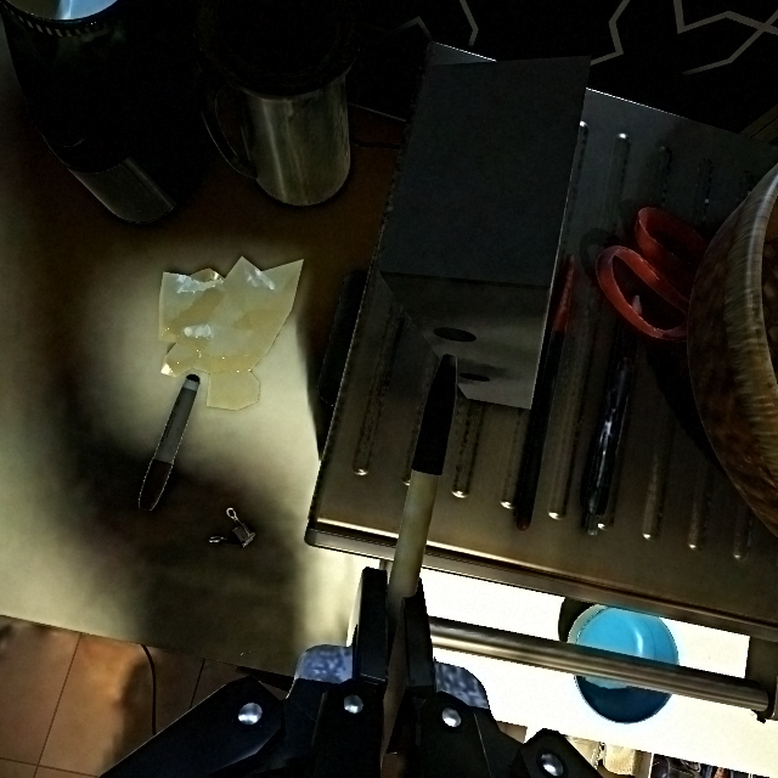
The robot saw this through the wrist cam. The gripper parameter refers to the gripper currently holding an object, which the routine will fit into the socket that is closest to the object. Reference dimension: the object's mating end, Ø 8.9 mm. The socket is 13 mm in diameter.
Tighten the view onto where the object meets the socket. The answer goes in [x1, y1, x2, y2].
[360, 270, 560, 470]
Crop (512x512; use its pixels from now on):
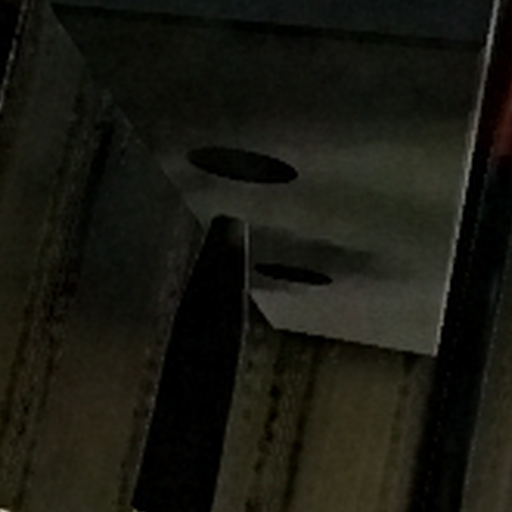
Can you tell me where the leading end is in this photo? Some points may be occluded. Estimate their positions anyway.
(230,219)
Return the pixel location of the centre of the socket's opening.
(240,166)
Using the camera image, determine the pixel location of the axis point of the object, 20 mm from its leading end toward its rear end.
(195,392)
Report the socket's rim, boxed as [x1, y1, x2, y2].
[185, 147, 297, 183]
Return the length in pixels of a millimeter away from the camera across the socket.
2.4
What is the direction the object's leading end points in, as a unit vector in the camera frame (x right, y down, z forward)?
[0.21, -0.97, 0.10]
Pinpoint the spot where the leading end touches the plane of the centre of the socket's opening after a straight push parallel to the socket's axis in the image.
(242,162)
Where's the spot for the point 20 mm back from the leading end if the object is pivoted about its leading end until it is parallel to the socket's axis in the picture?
(195,392)
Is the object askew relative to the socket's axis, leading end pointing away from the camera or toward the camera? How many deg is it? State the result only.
2° toward
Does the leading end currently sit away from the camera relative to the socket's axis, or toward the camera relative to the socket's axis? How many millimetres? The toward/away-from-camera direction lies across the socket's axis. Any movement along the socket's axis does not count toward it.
1.7 mm toward
